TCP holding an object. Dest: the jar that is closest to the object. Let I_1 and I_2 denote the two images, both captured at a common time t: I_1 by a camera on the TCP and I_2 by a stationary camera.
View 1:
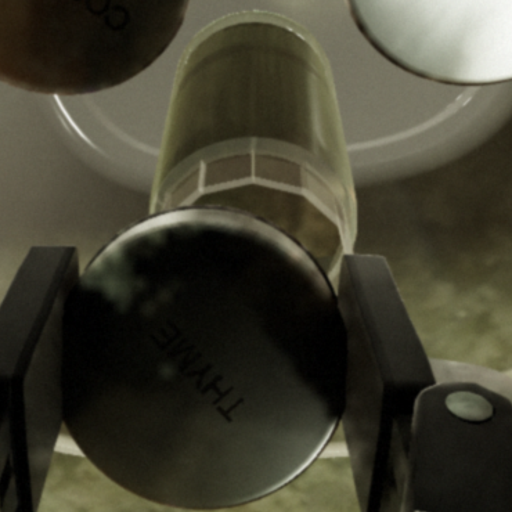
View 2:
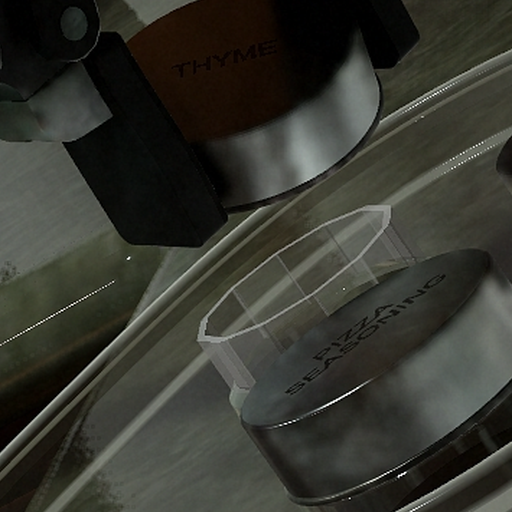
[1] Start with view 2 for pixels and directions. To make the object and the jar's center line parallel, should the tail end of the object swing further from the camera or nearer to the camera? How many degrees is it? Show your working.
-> If it were straight, the object would be seen about 78° from end-on
It's seen about 57° from end-on
Its tail end leans 78 - 57 = 21° nearer to the camera, so its leading end points further from the camera
Answer: further, 21 deg
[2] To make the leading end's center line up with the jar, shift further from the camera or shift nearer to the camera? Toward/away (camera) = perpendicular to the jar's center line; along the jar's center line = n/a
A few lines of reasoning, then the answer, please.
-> View 2: leading end at [250, 132], jar at [293, 272]
View 1: leading end at [204, 342], jar at [251, 265]
Let g be the gap along the axis, d the offset away from view 2's camera, and s the offset to the right in view 2
s ≈ 7.0 mm
In view 2 it looks 22.6 mm out along the axis: 0.97 g + 0.24 d = 22.6
In view 1 it looks -7.5 mm across the axis (right is positive): -0.54 d - 0.84 s = -7.5
Solving: g = 22.6 mm, d = 3.0 mm
Answer: nearer
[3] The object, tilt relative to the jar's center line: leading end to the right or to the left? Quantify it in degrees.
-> left, 13 deg
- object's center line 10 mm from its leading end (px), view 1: [201, 361]
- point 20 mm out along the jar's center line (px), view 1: [251, 338]
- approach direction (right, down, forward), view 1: [0.05, -0.55, 0.84]
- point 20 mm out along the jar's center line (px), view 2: [224, 172]
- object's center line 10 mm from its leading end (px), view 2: [232, 82]
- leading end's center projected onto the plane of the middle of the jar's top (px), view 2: [327, 244]
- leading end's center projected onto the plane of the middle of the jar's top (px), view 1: [210, 260]
